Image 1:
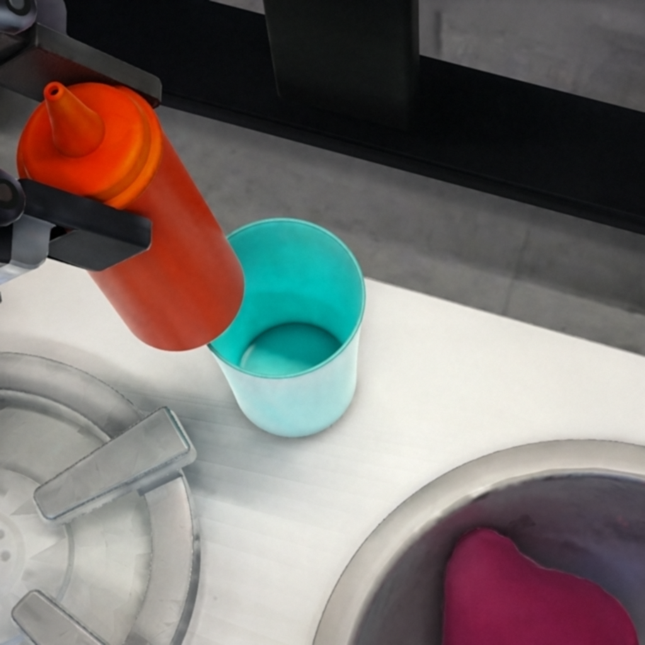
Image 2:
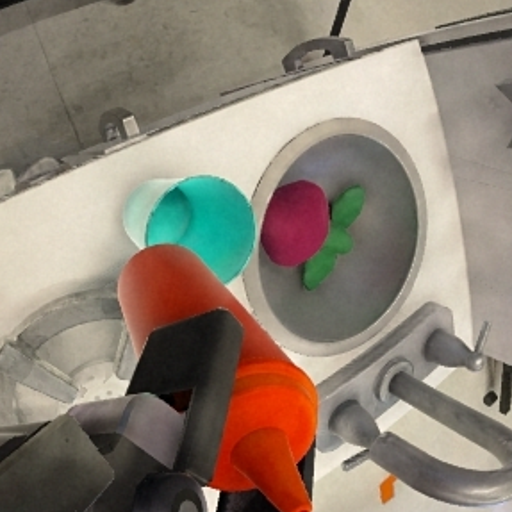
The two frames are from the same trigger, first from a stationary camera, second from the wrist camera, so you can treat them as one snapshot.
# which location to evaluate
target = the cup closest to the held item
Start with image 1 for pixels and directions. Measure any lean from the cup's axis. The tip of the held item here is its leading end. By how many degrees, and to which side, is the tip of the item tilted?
6.6° to the right
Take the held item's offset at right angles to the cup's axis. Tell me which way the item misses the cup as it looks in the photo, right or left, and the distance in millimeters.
Left, 25 millimeters
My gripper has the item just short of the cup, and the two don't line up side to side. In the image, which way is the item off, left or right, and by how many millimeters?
Left, 25 mm
